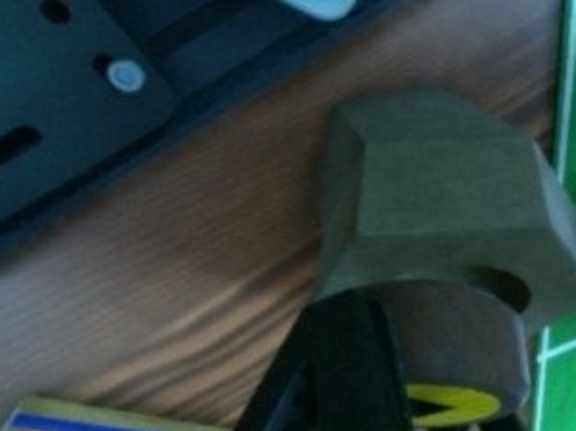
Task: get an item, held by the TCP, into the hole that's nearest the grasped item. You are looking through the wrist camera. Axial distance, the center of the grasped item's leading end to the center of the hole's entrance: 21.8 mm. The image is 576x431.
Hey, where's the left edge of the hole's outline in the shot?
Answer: [378, 304]
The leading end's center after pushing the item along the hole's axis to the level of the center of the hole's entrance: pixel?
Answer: [416, 251]
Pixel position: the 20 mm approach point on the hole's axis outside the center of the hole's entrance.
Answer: [457, 359]
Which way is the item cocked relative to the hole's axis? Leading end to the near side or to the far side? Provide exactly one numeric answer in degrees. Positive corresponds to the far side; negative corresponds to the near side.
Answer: 0
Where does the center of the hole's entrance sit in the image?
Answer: [454, 302]
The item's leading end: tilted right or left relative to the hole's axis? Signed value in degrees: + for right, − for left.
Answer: 0
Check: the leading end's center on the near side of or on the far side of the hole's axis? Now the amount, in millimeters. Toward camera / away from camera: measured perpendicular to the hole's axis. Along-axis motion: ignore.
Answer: Near side, 33.9 mm
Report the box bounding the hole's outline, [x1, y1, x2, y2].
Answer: [378, 264, 531, 331]
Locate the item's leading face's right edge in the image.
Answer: [514, 322]
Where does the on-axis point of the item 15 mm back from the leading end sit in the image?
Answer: [415, 385]
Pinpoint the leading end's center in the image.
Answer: [415, 323]
